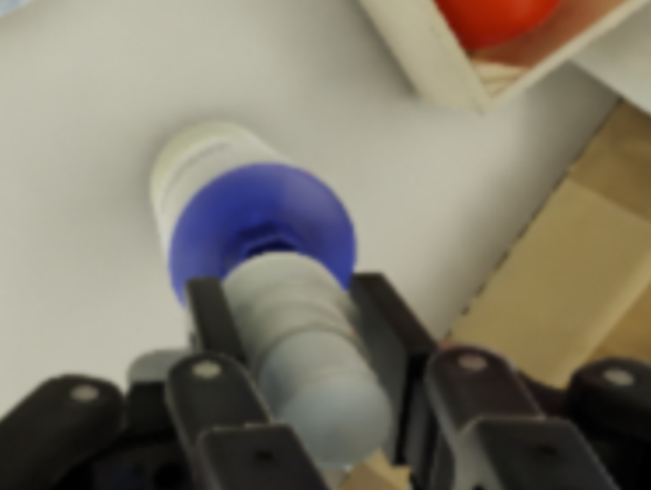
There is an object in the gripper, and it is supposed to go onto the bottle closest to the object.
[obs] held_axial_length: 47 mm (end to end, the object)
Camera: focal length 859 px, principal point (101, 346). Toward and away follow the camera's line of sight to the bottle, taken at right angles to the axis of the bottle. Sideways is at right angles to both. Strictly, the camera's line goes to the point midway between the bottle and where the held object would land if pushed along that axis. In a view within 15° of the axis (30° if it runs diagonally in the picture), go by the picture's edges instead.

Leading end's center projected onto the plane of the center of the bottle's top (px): (247, 265)
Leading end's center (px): (276, 317)
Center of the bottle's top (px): (273, 277)
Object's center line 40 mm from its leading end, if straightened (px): (320, 396)
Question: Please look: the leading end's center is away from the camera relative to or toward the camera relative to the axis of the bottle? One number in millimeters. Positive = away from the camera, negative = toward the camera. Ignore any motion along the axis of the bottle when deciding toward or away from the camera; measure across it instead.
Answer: -6.1
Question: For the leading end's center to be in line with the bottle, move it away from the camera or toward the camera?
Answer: Away
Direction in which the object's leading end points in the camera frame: [0.01, -0.36, 0.93]
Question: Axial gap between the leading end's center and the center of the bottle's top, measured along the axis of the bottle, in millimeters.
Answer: Can't tell exactly at this size: roughly 25 to 47 mm. A closer look would settle it.
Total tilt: 1 degree
